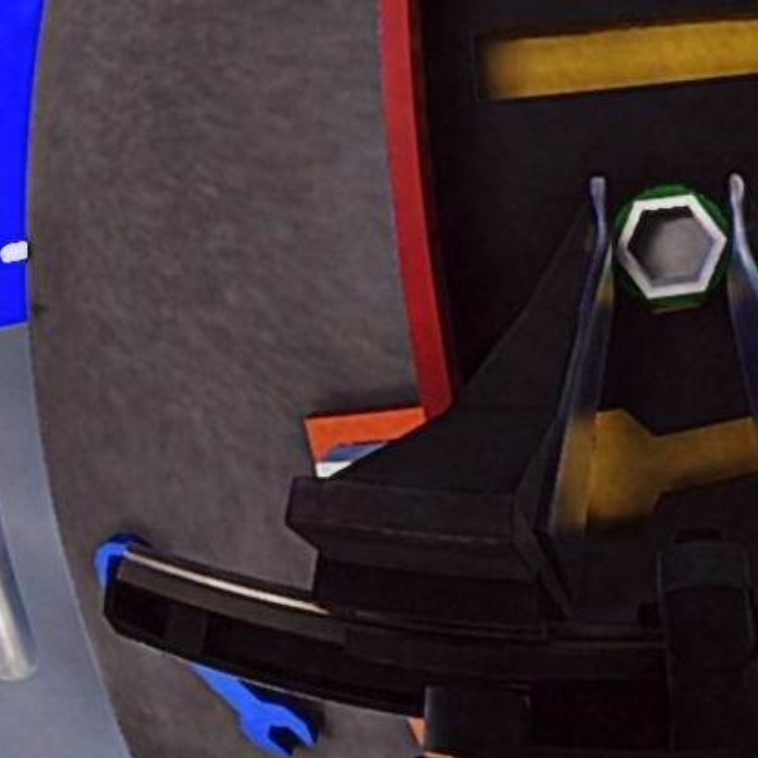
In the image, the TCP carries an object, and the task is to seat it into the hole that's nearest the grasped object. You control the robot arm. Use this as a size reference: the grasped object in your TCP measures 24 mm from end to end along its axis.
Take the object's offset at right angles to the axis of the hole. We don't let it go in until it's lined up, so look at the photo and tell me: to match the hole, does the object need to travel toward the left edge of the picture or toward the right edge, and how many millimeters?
Toward the right edge, 2.2 mm

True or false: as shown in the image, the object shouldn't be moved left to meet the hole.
True

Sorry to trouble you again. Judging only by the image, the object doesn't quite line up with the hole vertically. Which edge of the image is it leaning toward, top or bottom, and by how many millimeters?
Top, 5.0 mm

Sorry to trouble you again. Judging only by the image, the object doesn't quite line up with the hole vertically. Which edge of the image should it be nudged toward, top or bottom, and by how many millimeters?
Bottom, 5.0 mm

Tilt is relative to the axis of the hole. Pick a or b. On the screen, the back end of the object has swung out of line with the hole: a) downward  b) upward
a

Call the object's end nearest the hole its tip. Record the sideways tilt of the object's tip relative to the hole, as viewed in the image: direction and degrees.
Right, 9°

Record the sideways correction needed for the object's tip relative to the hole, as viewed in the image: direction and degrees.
Left, 9°
